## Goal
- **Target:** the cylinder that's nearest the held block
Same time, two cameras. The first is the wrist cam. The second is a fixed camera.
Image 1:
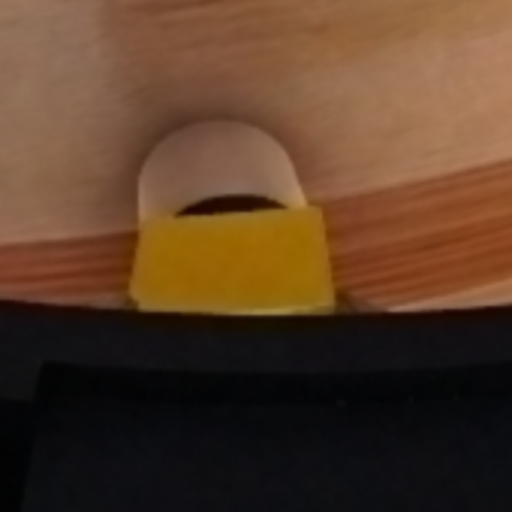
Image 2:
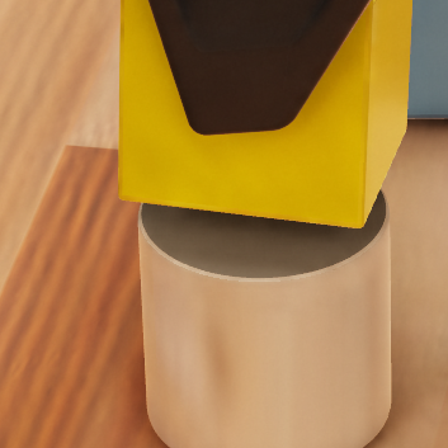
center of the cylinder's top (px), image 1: (233, 267)
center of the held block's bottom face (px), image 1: (239, 285)
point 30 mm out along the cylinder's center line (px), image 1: (256, 373)
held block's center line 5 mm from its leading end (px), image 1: (239, 302)
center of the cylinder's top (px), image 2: (263, 209)
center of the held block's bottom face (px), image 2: (265, 165)
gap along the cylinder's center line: 6.5 mm
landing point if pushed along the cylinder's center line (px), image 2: (266, 211)
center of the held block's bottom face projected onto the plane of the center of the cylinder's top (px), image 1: (235, 264)

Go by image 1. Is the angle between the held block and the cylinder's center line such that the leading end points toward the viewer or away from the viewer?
away

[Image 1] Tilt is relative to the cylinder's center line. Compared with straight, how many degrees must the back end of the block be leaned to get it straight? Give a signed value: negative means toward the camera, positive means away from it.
+2°

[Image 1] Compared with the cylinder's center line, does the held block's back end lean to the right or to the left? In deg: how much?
7 deg left
